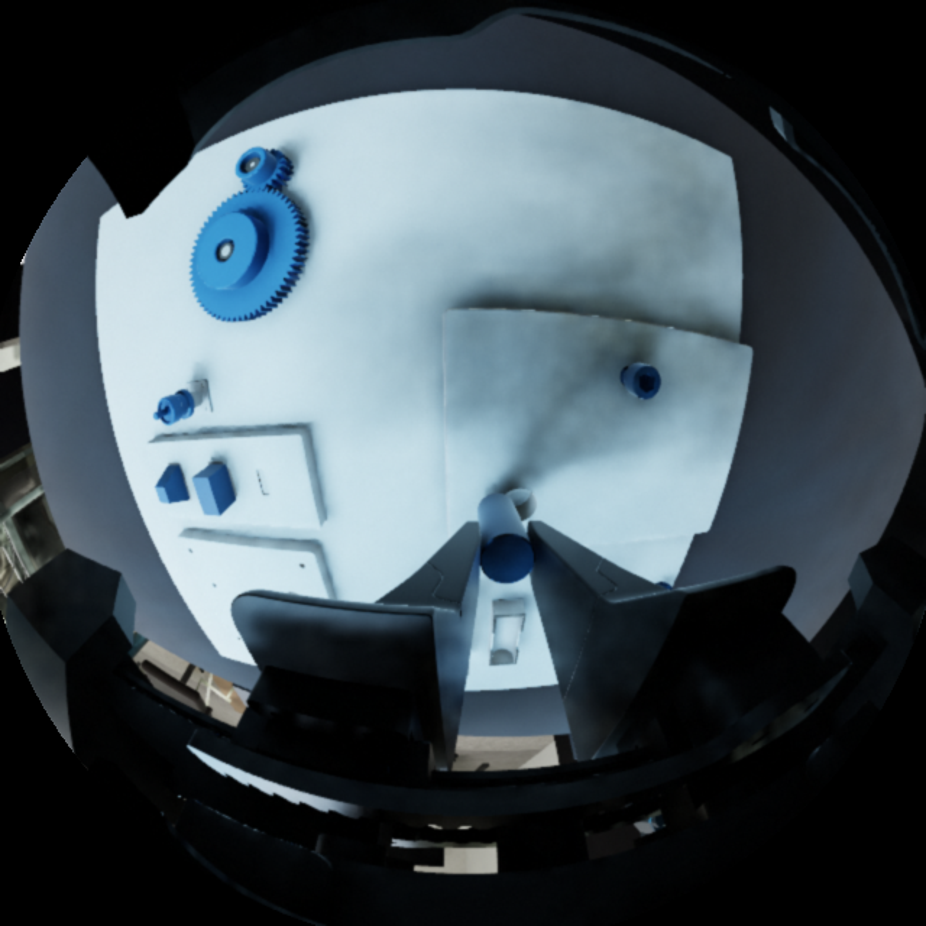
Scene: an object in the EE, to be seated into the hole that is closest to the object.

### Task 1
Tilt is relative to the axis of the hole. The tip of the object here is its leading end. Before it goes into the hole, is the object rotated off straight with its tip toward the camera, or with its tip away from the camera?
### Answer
It's rotated with its tip away from the camera.
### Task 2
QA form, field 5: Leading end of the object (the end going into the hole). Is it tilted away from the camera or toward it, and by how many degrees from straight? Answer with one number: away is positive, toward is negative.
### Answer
15.1°
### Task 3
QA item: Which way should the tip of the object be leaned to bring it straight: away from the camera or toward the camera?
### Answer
The tip should be leaned 15.1° toward the camera.
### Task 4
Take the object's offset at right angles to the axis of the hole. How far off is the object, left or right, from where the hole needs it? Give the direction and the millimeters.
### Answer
9.7 mm left
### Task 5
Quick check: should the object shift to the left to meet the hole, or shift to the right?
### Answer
It should shift to the right.
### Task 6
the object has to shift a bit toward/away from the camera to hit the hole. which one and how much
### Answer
away, 2.9 mm
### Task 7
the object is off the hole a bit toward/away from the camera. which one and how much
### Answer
toward, 2.9 mm
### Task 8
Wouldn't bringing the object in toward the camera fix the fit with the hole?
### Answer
No
